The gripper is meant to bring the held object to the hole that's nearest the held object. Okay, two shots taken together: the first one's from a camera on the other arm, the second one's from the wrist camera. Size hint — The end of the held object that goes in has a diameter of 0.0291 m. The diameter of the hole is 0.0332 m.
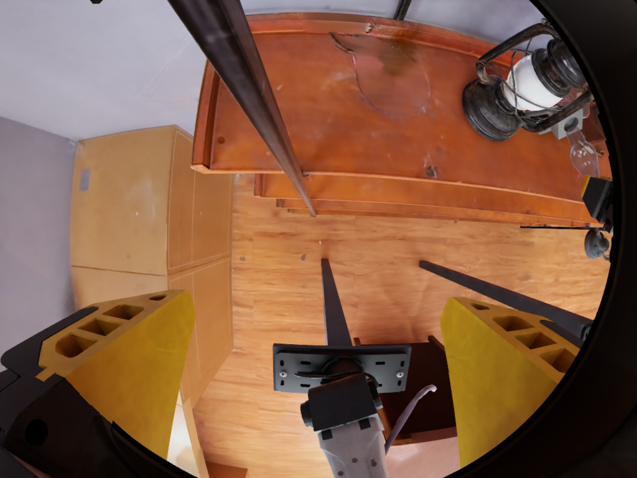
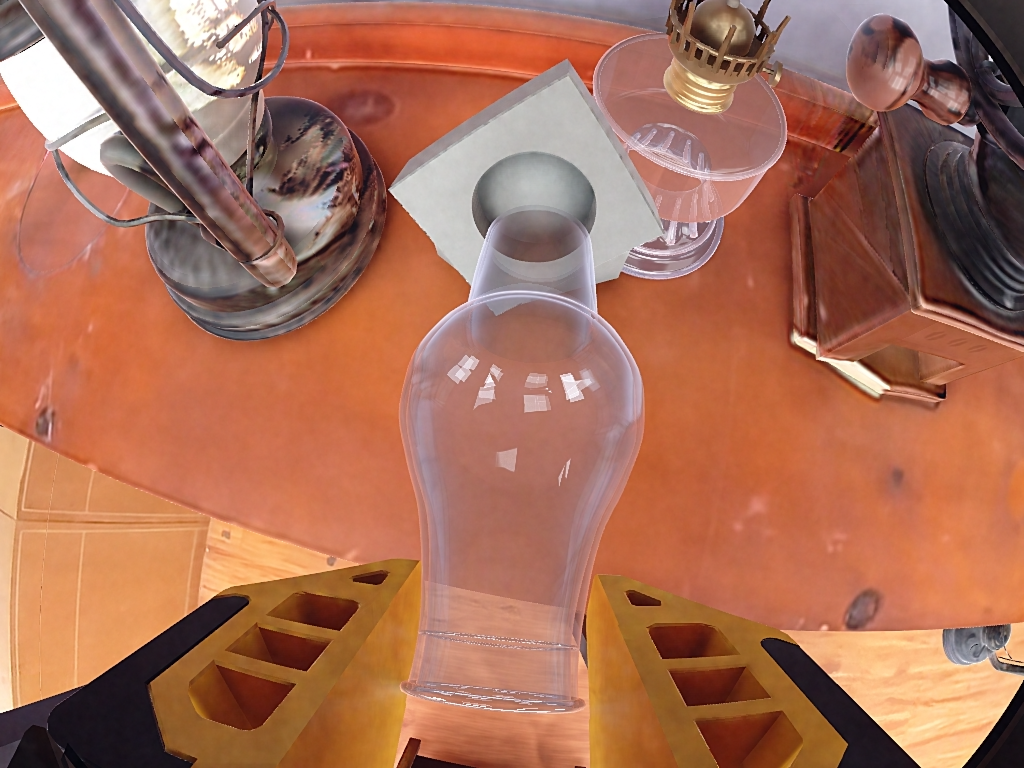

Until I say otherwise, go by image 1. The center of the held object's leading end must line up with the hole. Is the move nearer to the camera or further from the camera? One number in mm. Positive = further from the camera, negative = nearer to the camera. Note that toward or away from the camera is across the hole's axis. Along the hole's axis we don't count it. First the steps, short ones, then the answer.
Image 1: leading end at [572, 130], hole at [571, 124]
Image 2: leading end at [538, 245], hole at [533, 209]
Let g be the gap along the axis, d the offset away from image 1's camera, and s the offset downward in image 1
s ≈ 5.4 mm
In image 1 it looks 8.7 mm out along the axis: 0.84 g + 0.54 d = 8.7
In image 2 it looks 2.1 mm across the axis (right is positive): 0.92 d - 0.39 s = 2.1
Solving: g = 7.4 mm, d = 4.6 mm
Final answer: -4.6

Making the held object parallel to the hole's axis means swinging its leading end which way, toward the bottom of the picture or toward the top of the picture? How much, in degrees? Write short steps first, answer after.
Leading end at [572, 130]
50 mm back along its center line: [584, 157]
If it were straight, that would be at [588, 152]
The difference has a component of 6.3 px toward the bottom of the picture
At about 0.56 px/mm, that's 6.3 / 0.56 = 11.2 mm
Its rear end leans asin(11.2 / 50) = 13° that way, so its leading end points toward the top of the picture
Final answer: 13° down

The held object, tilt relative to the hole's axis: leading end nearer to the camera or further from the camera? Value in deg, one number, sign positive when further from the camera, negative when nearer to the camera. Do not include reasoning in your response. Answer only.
-6
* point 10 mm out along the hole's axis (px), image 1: [574, 128]
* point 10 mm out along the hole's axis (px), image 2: [532, 226]
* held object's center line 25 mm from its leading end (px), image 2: [531, 320]
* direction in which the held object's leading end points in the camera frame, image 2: [0.09, -0.85, 0.52]
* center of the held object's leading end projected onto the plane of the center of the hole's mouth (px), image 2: [539, 232]
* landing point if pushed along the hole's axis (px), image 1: [570, 127]
